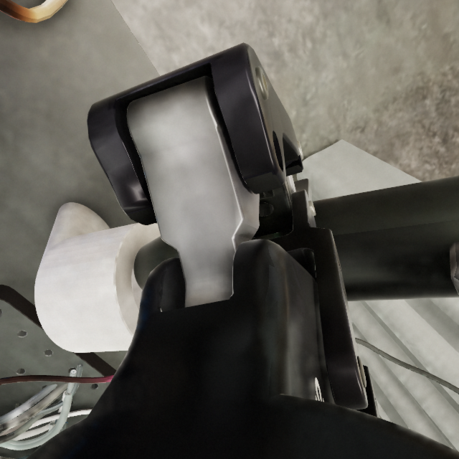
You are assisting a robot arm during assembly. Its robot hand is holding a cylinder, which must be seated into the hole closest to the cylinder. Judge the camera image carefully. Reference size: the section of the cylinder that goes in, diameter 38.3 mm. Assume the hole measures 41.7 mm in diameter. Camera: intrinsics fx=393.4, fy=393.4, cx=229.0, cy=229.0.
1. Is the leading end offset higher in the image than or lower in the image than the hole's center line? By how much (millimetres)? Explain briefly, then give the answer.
Leading end at (149, 269), hole at (157, 283)
Gap along the axis ≈ 1.5 mm
Pushed straight in, it lands at (147, 269)
Its miss has a component of 15.0 px up in the image
Scale that way ≈ 1.98 px/mm
Offset = 15.0 / 1.98 = 7.6 mm
Answer: higher, 7.6 mm
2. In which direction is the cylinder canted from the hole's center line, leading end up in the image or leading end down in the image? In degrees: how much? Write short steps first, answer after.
Leading end at (149, 269)
50 mm back along its center line: (236, 259)
If it were straight, that would be at (241, 255)
The difference has a component of 4.0 px down in the image
At about 2.28 px/mm, that's 4.0 / 2.28 = 1.8 mm
Its back end leans asin(1.8 / 50) = 2° that way, so its leading end points up in the image
Answer: up, 2 degrees
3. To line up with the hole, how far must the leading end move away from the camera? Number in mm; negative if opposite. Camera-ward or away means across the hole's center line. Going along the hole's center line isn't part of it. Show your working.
Leading end at (149, 269), hole at (157, 283)
Gap along the axis ≈ 1.5 mm
Pushed straight in, it lands at (147, 269)
Its miss has a component of 8.8 px closer to the camera
Scale that way ≈ 1.18 px/mm
Offset = 8.8 / 1.18 = 7.5 mm
Answer: 7.5
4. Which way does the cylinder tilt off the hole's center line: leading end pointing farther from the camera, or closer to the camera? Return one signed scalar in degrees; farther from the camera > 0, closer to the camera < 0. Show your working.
If it were straight, the cylinder would be seen about 54° from end-on
It's seen about 48° from end-on
Its back end leans 54 - 48 = 6° closer to the camera, so its leading end points farther from the camera
Answer: 6
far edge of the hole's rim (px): (179, 279)
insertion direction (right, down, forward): [-0.90, 0.16, 0.41]
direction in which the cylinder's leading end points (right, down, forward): [-0.86, 0.13, 0.50]
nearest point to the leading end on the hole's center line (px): (160, 282)
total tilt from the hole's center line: 6 degrees
